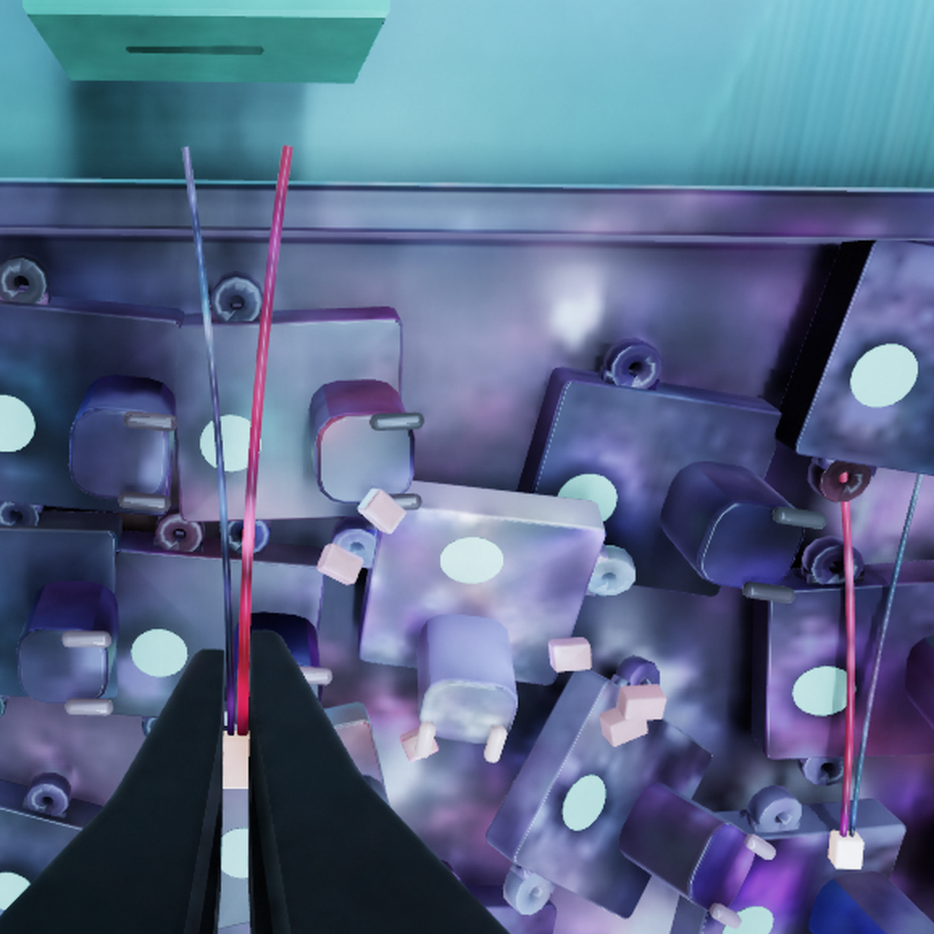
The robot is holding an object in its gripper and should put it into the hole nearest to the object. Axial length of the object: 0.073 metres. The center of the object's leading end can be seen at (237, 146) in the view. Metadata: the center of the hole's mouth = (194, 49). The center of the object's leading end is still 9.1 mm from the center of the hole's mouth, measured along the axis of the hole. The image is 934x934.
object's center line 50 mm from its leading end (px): (233, 586)
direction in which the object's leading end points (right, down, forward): [0.01, -1.00, -0.03]
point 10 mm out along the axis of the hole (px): (193, 144)
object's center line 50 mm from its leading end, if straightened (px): (230, 581)
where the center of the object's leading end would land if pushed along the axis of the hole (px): (238, 63)
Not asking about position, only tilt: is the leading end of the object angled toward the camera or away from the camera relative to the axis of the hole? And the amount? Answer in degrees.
away, 3°
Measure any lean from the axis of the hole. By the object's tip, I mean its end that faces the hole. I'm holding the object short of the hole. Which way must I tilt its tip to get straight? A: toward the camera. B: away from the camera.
A
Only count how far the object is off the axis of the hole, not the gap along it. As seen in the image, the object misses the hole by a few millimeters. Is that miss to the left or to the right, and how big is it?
To the right, 5 mm
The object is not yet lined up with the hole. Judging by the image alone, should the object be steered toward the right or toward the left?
Toward the left
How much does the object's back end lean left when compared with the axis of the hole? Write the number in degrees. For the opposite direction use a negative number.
0
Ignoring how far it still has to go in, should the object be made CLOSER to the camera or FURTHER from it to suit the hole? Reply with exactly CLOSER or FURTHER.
CLOSER
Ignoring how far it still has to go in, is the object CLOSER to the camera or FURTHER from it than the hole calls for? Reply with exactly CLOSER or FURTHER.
FURTHER
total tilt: 3°
